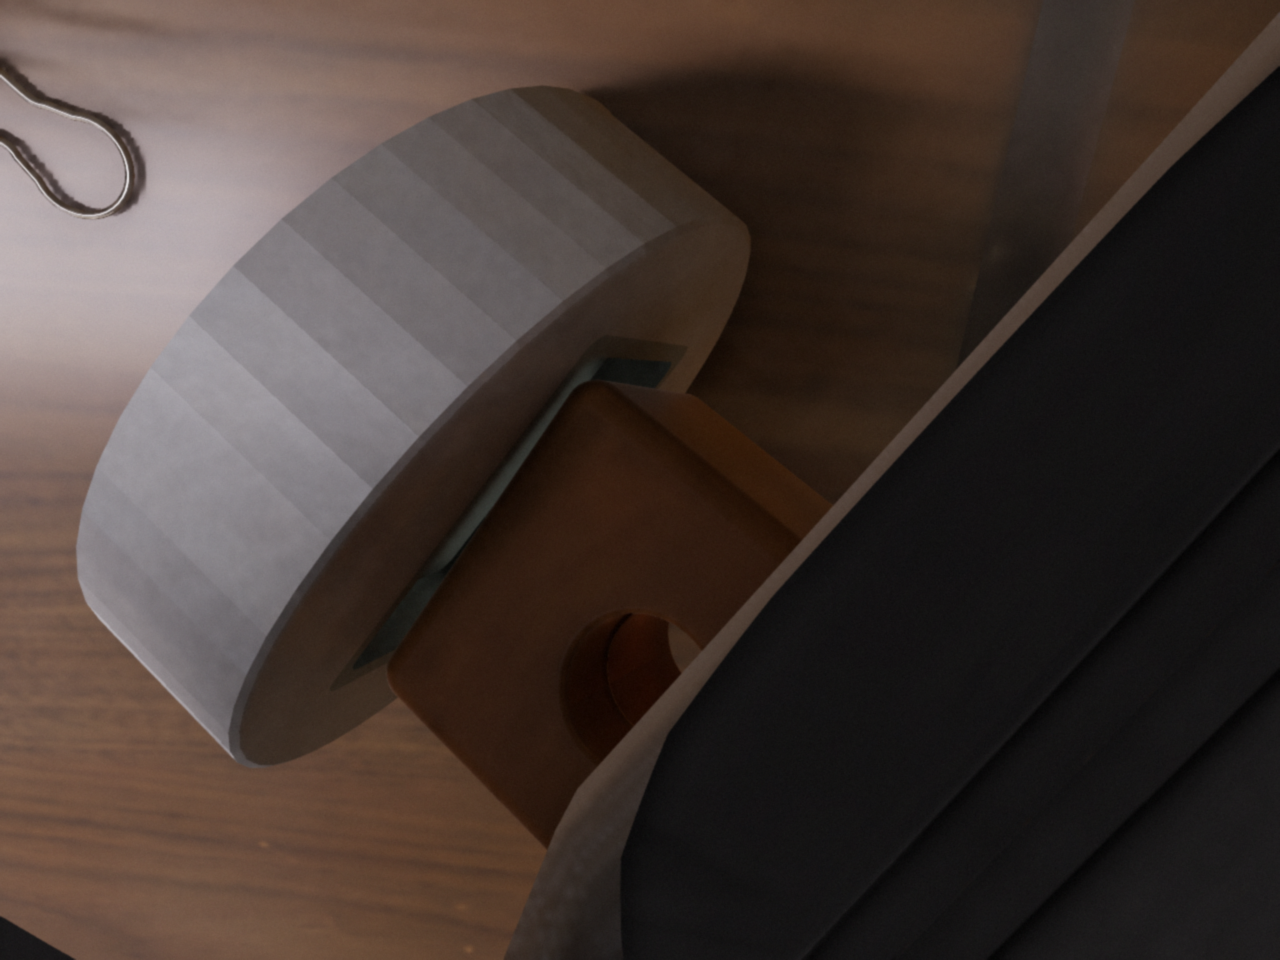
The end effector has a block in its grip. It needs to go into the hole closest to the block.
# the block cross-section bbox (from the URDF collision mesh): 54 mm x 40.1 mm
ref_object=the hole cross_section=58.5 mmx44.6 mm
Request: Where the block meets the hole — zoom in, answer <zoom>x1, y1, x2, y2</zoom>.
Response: <zoom>80, 140, 780, 840</zoom>
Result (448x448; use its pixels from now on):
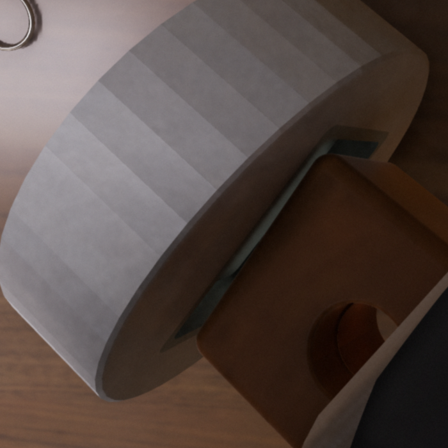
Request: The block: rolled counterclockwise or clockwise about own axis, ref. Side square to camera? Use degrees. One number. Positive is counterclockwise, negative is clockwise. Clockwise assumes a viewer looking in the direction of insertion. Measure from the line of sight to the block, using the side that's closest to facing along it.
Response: +21
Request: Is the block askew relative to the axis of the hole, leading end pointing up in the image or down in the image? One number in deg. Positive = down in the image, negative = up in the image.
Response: +1
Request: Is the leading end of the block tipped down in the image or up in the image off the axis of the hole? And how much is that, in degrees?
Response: 1 degree down
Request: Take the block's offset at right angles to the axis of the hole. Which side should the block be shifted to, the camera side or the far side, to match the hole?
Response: The far side, 5 mm.
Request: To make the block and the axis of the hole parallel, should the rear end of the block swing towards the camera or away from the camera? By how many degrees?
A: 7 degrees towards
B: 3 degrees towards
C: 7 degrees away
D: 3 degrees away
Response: C
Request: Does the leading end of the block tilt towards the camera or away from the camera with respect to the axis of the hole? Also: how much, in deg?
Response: 7 degrees away
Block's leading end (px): (293,242)
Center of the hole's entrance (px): (284,233)
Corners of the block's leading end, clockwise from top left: (318,148), (384,159), (276,310), (187,340)
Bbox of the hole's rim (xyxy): [169, 138, 381, 342]
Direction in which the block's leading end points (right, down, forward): [-0.73, -0.62, 0.27]
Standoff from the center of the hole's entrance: 4 mm
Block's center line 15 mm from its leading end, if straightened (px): (340,285)
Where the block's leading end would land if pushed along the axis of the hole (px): (280,231)
